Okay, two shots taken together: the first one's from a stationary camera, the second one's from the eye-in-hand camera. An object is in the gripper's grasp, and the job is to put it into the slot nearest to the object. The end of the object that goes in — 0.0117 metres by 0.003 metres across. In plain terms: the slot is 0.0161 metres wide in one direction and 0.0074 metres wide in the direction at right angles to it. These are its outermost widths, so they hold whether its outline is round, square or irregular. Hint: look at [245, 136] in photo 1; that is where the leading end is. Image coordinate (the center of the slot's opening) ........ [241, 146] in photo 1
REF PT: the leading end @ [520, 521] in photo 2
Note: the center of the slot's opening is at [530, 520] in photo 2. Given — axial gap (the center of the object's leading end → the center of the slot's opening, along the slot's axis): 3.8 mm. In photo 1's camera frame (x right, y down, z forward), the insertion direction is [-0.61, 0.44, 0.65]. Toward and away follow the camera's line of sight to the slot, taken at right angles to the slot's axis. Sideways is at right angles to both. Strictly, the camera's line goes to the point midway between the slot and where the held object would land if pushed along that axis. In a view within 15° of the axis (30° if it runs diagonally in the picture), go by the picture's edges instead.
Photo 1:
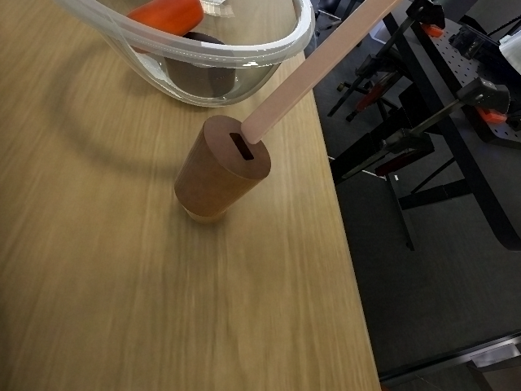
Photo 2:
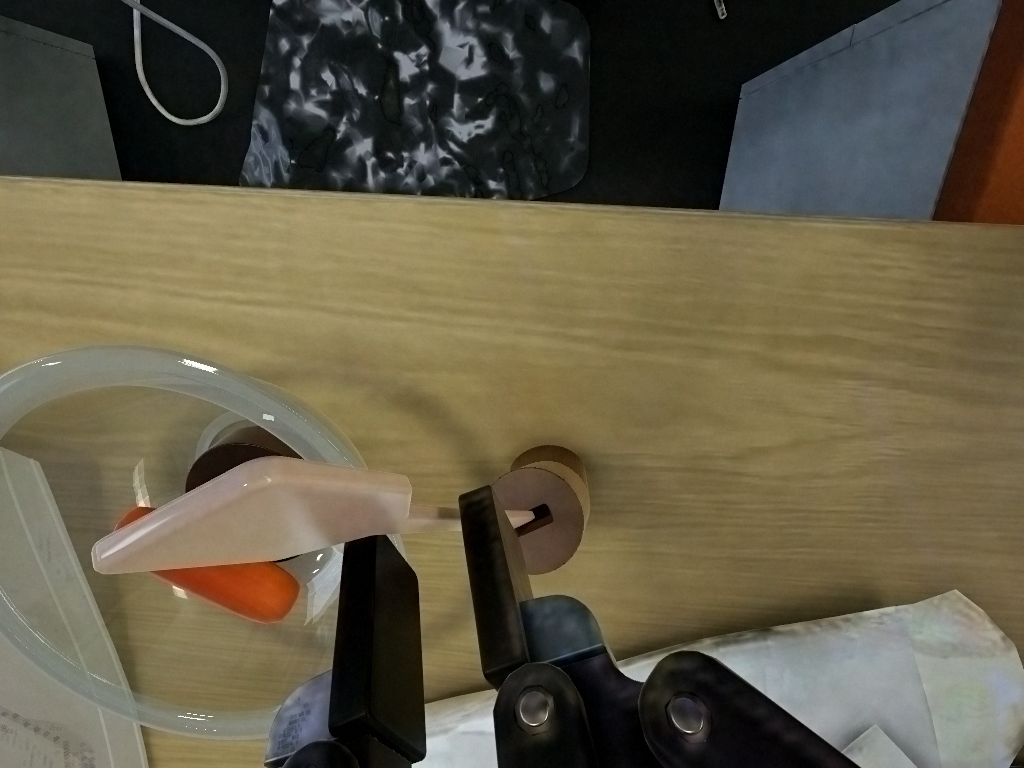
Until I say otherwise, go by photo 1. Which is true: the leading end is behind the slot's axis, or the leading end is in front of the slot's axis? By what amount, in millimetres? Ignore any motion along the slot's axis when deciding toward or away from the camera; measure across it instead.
2.6 mm behind

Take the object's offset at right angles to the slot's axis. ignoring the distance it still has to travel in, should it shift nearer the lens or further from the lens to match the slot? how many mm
nearer the lens, 2.6 mm
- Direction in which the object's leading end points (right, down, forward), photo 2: [0.24, 0.25, 0.94]
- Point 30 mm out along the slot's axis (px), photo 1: [285, 93]

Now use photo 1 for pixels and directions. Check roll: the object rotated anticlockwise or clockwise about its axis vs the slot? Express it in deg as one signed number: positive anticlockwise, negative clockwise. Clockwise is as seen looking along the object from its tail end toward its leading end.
+2
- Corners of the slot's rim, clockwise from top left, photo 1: [228, 132], [239, 133], [254, 159], [245, 160]
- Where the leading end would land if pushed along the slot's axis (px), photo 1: [241, 141]

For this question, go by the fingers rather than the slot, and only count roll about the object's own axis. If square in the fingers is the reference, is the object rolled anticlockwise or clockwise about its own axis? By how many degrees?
5 degrees anticlockwise
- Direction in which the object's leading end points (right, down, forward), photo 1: [-0.71, 0.47, 0.52]
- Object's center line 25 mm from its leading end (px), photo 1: [286, 96]

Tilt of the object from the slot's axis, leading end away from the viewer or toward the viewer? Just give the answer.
Toward

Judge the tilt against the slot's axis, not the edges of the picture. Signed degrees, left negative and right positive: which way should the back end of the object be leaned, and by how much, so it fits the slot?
-6°
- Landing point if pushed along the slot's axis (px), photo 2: [522, 519]
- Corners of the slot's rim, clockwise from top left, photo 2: [506, 519], [546, 502], [554, 521], [515, 538]
